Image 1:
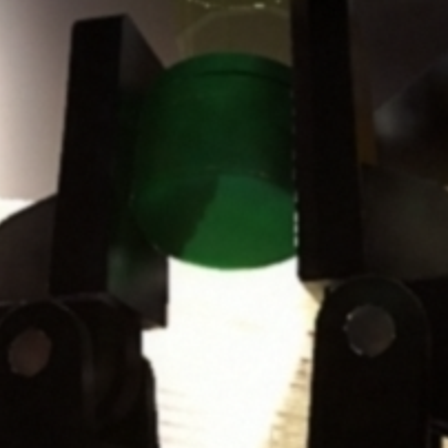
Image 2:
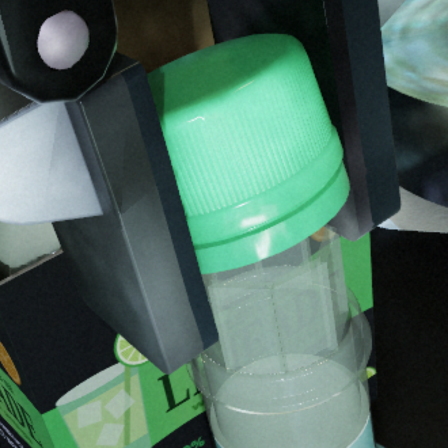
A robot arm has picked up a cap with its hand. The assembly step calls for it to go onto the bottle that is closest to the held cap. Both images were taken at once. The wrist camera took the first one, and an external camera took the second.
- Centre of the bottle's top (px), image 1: [248, 45]
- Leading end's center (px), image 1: [234, 111]
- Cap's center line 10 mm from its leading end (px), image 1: [229, 170]
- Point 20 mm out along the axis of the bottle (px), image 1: [258, 180]
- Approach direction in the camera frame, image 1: [-0.05, -0.88, 0.47]
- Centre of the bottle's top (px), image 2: [257, 240]
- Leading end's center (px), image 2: [247, 217]
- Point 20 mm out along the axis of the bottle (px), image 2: [232, 103]
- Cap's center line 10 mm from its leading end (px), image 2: [218, 143]
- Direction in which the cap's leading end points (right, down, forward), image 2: [0.39, 0.83, 0.39]
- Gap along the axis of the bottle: 7.6 mm
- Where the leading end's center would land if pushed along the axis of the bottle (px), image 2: [257, 267]
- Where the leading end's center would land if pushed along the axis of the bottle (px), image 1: [231, 63]

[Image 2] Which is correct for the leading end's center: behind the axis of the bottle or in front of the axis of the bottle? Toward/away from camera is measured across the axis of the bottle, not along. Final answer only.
In front

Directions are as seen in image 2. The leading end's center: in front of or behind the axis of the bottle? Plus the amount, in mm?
5.6 mm in front

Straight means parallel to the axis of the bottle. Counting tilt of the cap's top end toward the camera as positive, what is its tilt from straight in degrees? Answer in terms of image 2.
-10.3°

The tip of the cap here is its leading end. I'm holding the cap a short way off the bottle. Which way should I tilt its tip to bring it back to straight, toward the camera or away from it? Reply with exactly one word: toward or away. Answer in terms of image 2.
away

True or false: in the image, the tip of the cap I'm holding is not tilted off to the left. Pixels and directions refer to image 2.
True

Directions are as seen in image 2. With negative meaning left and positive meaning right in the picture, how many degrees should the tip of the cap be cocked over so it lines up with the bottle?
-10.0°

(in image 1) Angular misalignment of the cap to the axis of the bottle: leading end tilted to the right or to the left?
Right

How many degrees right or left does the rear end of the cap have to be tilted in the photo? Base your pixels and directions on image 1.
5.8° right.
